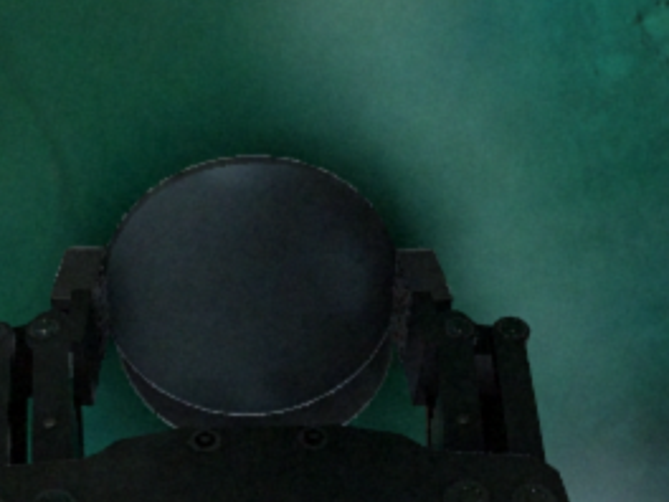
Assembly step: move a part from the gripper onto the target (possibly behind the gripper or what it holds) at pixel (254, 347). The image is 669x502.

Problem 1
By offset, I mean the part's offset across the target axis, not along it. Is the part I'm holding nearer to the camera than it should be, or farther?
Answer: It's nearer than it should be.
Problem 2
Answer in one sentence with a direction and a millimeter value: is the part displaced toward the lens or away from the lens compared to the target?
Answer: It is displaced 17 mm toward the lens.
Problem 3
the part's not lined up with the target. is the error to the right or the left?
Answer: to the left
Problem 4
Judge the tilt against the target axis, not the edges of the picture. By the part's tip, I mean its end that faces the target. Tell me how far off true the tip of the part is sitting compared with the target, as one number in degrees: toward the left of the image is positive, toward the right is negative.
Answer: 5°
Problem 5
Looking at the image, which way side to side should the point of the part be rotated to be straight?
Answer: Right
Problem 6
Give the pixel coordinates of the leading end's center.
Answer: [251, 292]
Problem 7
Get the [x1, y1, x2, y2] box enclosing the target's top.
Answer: [116, 221, 395, 452]
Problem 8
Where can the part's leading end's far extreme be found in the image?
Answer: [242, 407]
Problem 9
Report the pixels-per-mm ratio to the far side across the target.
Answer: 3.6
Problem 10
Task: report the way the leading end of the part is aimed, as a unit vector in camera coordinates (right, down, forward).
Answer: [-0.04, -0.29, 0.96]
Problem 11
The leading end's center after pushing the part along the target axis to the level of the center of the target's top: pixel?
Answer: [251, 282]
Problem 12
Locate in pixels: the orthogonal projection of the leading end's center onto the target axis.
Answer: [253, 358]
